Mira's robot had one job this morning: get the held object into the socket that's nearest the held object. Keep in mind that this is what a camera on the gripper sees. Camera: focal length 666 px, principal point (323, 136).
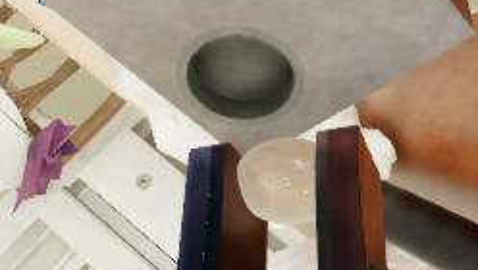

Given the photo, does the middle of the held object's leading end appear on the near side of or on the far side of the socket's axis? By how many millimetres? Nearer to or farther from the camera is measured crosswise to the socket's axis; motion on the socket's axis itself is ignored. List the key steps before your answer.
Leading end at (291, 162), socket at (240, 79)
Gap along the axis ≈ 20.8 mm
Pushed straight in, it lands at (297, 88)
Its miss has a component of 1.1 px to the far side
Scale that way ≈ 3.84 px/mm
Offset = 1.1 / 3.84 = 0.3 mm
Answer: Far side, 0.3 mm

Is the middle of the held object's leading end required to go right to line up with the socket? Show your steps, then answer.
Leading end at (291, 162), socket at (240, 79)
Gap along the axis ≈ 20.8 mm
Pushed straight in, it lands at (297, 88)
Its miss has a component of 57.3 px right
Scale that way ≈ 5.01 px/mm
Offset = 57.3 / 5.01 = 11.4 mm
Answer: No

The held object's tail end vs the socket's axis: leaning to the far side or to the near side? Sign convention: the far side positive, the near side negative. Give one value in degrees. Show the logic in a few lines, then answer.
If it were straight, the held object would be seen about 46° from end-on
It's seen about 54° from end-on
Its tail end leans 54 - 46 = 8° to the far side, so its leading end points to the near side
Answer: 8

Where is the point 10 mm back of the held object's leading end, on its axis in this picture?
(289, 210)

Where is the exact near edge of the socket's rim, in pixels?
(244, 35)

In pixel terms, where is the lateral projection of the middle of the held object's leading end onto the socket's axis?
(227, 153)

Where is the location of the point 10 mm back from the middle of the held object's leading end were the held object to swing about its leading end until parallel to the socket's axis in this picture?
(288, 205)
